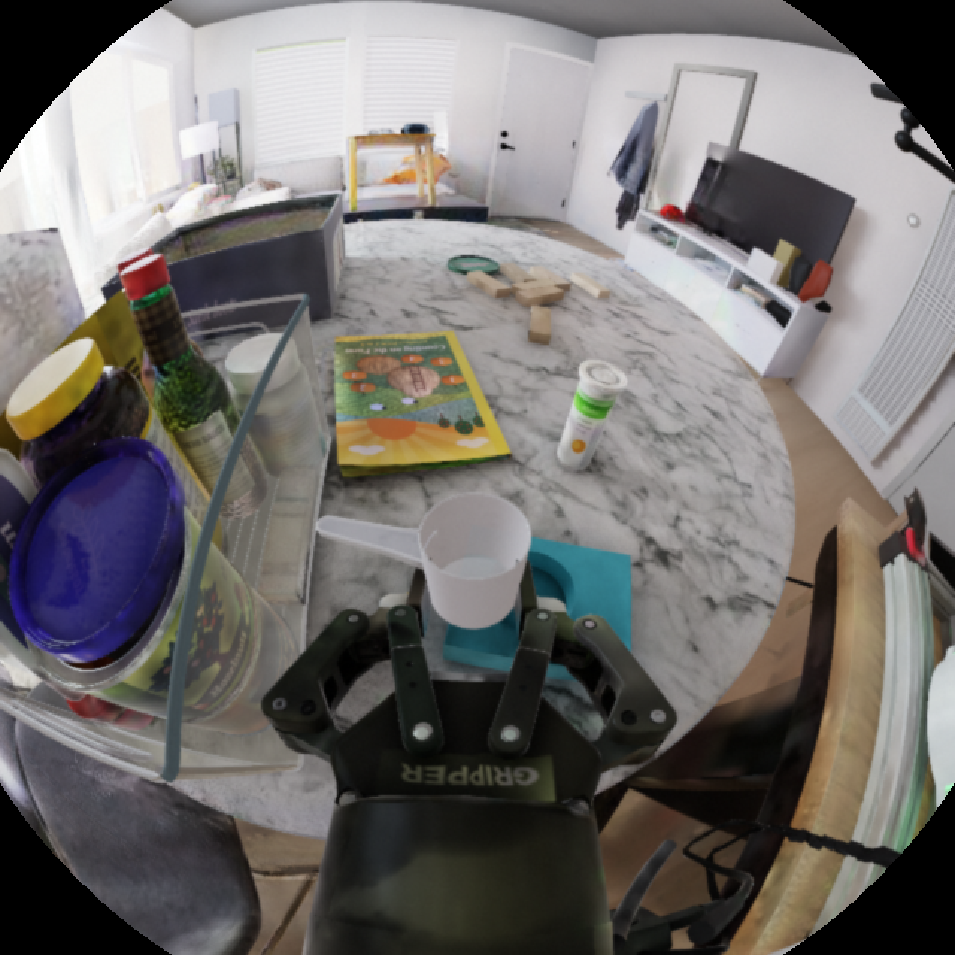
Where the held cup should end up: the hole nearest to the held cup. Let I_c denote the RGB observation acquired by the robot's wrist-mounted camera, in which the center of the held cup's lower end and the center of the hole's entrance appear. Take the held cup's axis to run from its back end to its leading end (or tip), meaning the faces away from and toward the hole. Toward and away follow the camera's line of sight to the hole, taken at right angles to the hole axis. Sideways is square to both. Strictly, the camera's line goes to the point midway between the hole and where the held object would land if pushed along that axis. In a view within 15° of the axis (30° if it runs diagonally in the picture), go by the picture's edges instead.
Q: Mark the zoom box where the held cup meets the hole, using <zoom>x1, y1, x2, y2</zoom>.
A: <zoom>320, 430, 670, 780</zoom>
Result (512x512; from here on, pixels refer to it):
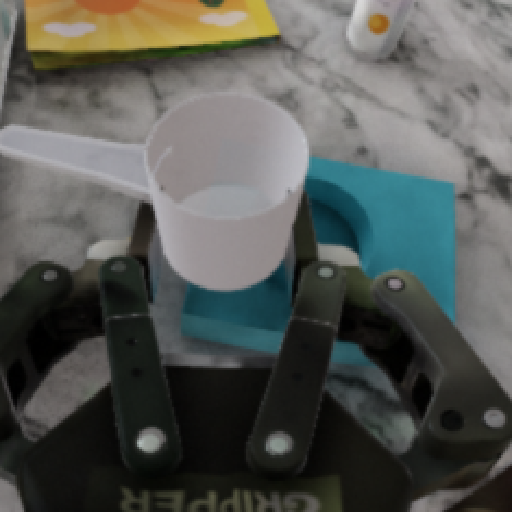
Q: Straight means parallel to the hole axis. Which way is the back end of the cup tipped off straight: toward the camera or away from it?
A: The back end is tipped away from the camera.
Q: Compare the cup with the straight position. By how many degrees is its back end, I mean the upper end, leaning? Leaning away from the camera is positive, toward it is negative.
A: +5°
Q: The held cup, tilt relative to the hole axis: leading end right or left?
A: right
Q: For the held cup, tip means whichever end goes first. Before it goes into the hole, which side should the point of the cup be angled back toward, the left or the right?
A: It should be angled back toward the left.
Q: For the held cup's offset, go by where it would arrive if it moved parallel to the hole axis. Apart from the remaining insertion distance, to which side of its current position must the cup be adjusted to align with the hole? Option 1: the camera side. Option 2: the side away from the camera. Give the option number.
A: 2
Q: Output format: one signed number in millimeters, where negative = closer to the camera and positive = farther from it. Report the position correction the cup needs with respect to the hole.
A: 14.6
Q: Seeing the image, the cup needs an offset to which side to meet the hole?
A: The right
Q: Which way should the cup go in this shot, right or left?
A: It should go right.
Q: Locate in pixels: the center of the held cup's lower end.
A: [224, 235]
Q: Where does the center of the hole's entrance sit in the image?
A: [309, 235]
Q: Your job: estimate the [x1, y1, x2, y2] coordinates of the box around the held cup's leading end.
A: [161, 183, 288, 292]
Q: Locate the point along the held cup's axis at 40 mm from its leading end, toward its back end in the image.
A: [226, 166]
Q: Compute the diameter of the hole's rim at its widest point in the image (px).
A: 133 px
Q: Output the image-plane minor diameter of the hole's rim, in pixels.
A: 119 px
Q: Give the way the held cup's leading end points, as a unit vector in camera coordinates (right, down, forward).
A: [-0.02, 0.73, 0.69]
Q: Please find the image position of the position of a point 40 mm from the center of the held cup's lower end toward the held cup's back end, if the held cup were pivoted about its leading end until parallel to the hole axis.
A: [236, 180]
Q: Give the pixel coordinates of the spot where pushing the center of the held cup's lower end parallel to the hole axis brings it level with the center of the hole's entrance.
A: [223, 242]
